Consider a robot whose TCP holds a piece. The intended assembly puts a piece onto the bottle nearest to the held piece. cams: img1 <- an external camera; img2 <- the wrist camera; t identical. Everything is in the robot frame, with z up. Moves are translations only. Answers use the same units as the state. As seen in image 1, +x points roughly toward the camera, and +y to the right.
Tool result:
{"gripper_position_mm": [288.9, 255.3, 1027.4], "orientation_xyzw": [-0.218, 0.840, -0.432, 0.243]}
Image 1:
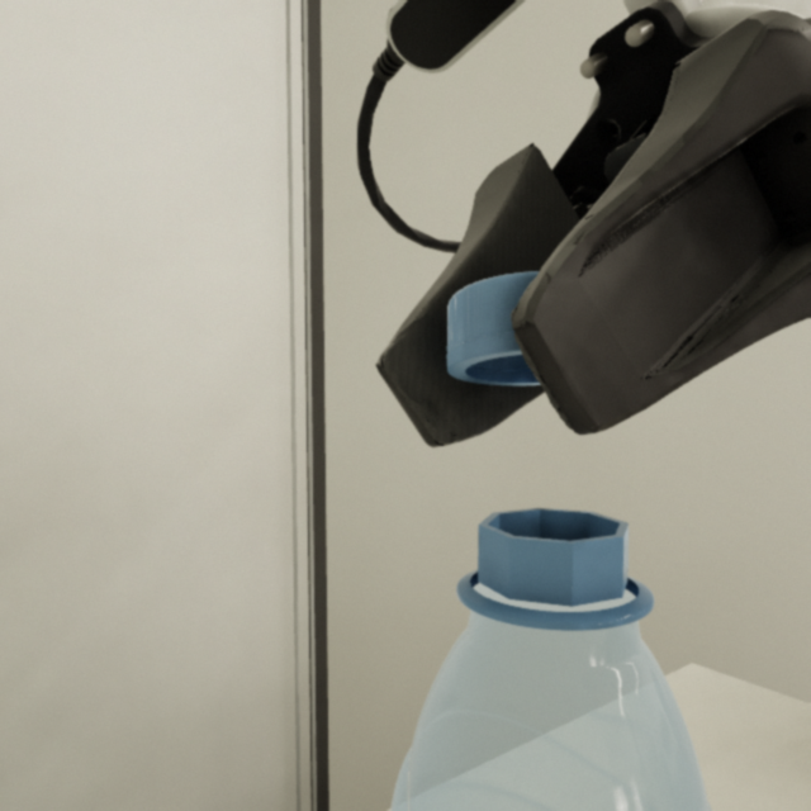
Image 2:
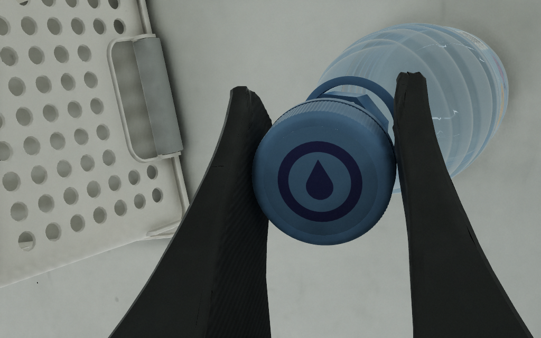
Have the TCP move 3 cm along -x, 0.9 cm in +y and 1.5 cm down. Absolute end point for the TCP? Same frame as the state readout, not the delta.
[258.9, 264.3, 1012.4]
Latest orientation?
[-0.218, 0.840, -0.432, 0.243]
